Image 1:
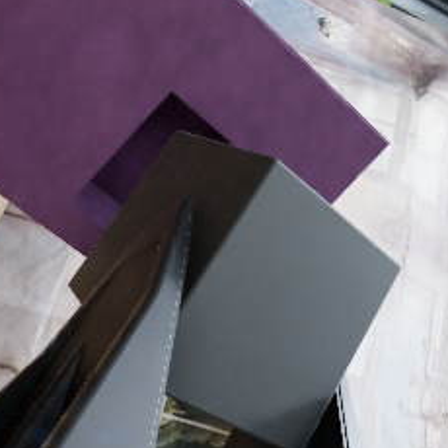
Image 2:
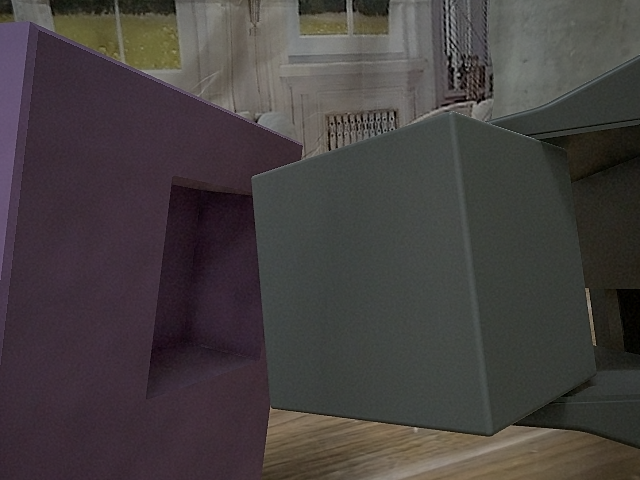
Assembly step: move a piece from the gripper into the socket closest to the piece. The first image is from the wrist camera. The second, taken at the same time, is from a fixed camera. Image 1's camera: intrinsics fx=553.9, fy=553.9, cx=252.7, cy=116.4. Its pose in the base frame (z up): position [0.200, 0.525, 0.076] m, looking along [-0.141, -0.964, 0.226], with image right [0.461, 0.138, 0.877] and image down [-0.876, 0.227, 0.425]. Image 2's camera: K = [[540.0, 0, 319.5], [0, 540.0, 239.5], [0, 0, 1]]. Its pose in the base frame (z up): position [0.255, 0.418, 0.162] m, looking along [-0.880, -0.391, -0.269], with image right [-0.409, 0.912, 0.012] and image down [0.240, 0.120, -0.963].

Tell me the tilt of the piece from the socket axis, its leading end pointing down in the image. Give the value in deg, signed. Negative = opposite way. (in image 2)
11

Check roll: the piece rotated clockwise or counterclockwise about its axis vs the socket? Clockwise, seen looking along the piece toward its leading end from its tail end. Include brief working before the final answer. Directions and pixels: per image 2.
Across its leading end, its midline runs from (327, 184) to (346, 385)
Matched to the socket, that would run from (329, 184) to (344, 386)
So it's rolled about 2° counterclockwise
So: Counterclockwise

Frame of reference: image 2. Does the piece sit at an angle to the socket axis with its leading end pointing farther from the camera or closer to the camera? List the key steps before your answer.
If it were straight, the piece would be seen about 69° from end-on
It's seen about 48° from end-on
Its tail end leans 69 - 48 = 21° closer to the camera, so its leading end points farther from the camera
So: Farther

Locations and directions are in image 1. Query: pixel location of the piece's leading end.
(189, 246)

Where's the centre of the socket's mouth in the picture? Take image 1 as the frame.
(177, 194)

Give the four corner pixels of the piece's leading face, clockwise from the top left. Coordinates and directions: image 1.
(176, 128), (287, 216), (201, 357), (66, 284)

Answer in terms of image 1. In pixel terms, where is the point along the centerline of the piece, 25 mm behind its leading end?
(229, 274)

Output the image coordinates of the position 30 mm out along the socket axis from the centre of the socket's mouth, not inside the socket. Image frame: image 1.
(179, 229)

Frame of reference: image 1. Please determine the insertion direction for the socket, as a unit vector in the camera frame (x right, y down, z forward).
[-0.14, -0.22, 0.97]

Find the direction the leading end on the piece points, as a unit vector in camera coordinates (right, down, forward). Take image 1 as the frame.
[-0.53, -0.10, 0.84]

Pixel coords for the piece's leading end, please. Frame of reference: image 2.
(336, 283)

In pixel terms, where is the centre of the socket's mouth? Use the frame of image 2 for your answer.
(223, 283)

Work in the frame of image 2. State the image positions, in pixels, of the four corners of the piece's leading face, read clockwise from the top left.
(249, 176), (386, 190), (405, 368), (269, 409)

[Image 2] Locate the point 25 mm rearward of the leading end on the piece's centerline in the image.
(418, 275)

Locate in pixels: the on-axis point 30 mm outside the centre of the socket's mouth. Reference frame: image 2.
(320, 301)

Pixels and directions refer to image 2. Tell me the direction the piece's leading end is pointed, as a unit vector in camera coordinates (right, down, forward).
[-0.72, 0.13, 0.68]

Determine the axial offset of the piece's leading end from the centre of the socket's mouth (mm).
33.4

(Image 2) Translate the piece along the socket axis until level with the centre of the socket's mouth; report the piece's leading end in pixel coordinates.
(228, 265)

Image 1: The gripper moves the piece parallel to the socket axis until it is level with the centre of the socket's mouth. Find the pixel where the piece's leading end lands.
(186, 206)

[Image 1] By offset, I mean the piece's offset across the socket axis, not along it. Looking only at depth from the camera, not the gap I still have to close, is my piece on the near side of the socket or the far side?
It's on the far side.

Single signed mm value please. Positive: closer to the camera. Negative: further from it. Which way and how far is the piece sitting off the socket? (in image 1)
-4.6
